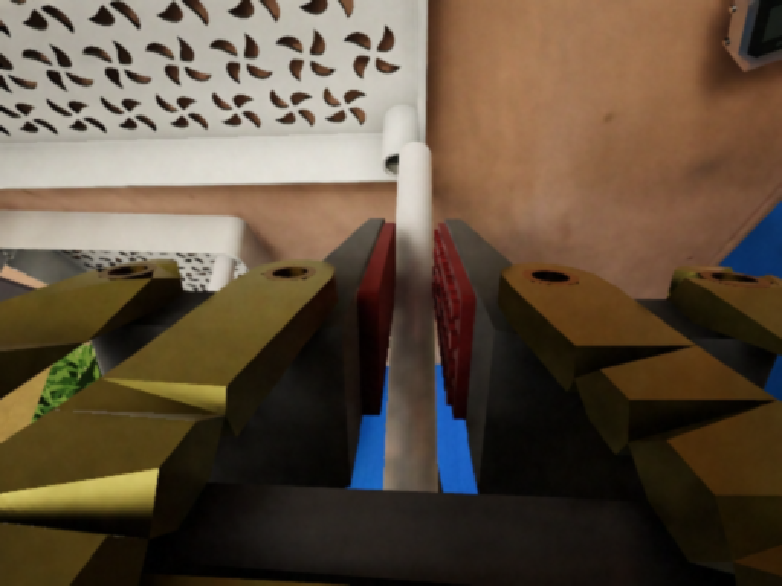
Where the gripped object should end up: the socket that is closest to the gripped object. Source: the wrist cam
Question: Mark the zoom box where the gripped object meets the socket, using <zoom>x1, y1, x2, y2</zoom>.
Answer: <zoom>360, 100, 520, 260</zoom>
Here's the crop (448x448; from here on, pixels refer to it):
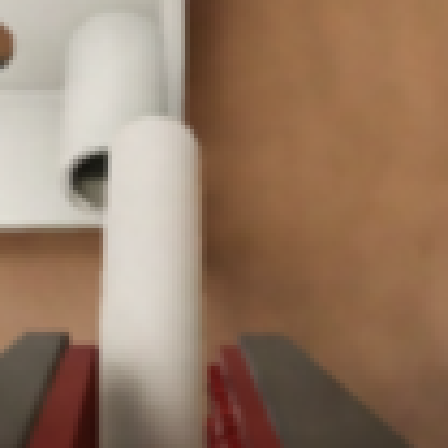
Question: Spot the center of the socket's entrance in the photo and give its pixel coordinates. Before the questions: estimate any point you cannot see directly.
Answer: (115, 183)
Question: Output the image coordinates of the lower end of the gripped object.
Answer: (154, 154)
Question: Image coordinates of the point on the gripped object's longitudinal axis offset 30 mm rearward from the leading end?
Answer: (151, 322)
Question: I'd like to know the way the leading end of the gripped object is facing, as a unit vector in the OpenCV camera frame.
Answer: [0.04, -0.85, 0.52]
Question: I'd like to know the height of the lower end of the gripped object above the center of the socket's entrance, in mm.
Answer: 3.7 mm
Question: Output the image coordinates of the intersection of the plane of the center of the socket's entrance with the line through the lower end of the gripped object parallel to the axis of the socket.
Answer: (154, 132)
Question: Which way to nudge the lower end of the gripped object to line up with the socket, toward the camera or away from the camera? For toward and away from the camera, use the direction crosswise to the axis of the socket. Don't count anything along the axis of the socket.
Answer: away
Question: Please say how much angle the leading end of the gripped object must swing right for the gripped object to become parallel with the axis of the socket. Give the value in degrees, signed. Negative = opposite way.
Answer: -0.2
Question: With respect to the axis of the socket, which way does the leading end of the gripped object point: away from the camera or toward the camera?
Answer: away
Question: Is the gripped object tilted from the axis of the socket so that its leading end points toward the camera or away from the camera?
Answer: away
